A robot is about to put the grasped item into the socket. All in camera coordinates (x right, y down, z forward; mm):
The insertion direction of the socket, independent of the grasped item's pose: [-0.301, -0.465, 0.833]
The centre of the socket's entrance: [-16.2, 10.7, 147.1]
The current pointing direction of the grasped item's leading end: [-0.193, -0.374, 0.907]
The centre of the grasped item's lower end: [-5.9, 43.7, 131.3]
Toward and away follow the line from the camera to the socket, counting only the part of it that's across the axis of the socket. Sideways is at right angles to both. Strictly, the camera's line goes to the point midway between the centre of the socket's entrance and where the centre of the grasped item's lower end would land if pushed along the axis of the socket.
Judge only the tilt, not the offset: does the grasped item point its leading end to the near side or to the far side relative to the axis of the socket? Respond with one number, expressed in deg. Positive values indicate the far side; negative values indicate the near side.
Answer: 8
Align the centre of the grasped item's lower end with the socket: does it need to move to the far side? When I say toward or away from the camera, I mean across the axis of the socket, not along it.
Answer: No
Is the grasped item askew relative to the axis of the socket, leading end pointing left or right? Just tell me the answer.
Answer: Right
